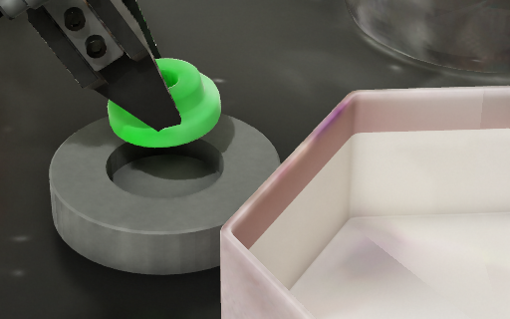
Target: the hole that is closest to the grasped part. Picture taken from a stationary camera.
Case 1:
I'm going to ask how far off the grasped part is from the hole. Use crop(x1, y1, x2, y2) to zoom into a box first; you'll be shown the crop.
crop(80, 40, 310, 270)
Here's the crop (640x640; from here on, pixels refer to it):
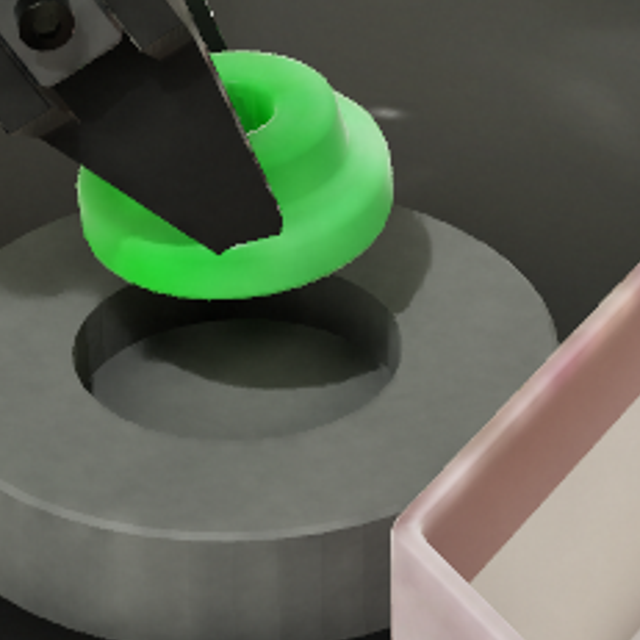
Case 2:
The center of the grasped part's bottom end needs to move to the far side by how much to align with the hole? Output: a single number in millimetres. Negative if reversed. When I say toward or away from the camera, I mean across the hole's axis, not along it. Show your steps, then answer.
Leading end at [238, 211], hole at [237, 347]
Gap along the axis ≈ 14.0 mm
Pushed straight in, it lands at [242, 322]
Its miss has a component of 24.6 px to the far side
Scale that way ≈ 5.13 px/mm
Offset = 24.6 / 5.13 = 4.8 mm
Answer: -4.8
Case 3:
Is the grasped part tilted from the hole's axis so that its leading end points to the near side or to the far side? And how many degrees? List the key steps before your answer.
Leading end at [238, 211]
10 mm back along its center line: [228, 132]
If it were straight, that would be at [235, 129]
The difference has a component of 2.4 px to the near side
At about 4.87 px/mm, that's 2.4 / 4.87 = 0.5 mm
Its tail end leans asin(0.5 / 10) = 3° that way, so its leading end points to the far side
Answer: 3° to the far side
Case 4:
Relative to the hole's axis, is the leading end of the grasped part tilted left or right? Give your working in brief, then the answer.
Leading end at [238, 211]
10 mm back along its center line: [228, 132]
If it were straight, that would be at [235, 129]
The difference has a component of 6.9 px left
At about 9.64 px/mm, that's 6.9 / 9.64 = 0.7 mm
Its tail end leans asin(0.7 / 10) = 4° that way, so its leading end points right
Answer: right
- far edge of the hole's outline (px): [234, 259]
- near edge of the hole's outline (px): [240, 441]
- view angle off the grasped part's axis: 56°
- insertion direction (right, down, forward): [0.00, 0.84, 0.55]
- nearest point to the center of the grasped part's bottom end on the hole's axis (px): [233, 235]
